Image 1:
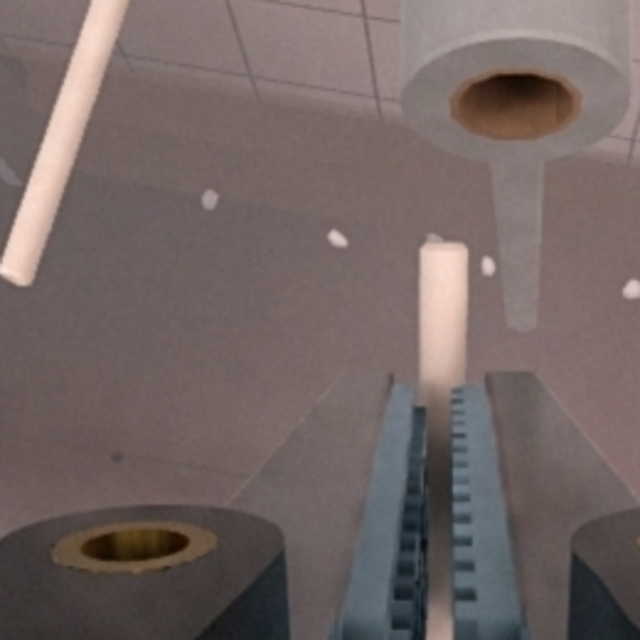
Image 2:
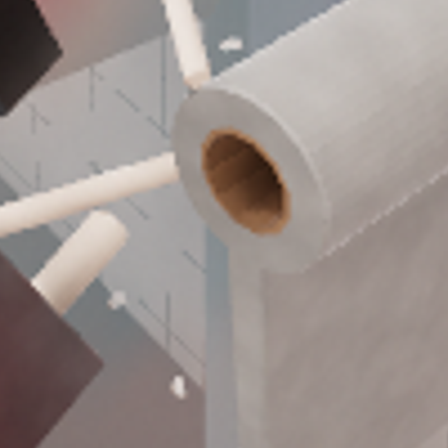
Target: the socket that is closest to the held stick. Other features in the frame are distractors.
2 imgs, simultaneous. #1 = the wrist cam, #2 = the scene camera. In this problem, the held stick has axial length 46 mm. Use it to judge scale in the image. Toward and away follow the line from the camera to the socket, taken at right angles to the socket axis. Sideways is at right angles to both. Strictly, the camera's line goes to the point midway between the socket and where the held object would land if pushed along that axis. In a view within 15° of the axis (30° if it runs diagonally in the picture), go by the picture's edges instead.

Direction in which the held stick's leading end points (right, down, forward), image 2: [0.67, -0.74, 0.11]
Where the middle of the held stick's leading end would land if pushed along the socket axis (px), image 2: (198, 169)
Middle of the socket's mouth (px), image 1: (515, 106)
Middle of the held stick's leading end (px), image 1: (444, 242)
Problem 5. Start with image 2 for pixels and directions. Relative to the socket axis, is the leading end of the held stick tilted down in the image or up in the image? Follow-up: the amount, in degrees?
Up, 16°
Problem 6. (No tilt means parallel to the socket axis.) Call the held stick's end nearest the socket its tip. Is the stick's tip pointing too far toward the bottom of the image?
No
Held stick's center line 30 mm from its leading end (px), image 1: (440, 574)
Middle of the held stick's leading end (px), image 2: (114, 221)
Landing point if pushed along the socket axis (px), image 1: (445, 118)
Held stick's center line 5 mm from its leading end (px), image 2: (79, 261)
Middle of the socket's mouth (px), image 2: (244, 182)
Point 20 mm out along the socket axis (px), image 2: (86, 283)
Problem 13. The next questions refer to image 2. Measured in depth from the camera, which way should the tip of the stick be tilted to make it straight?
Away from the camera
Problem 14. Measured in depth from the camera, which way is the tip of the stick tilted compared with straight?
Toward the camera
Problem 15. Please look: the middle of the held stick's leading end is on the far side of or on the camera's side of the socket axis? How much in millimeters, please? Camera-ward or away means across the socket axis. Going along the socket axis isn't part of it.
Far side, 5 mm
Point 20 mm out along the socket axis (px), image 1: (514, 336)
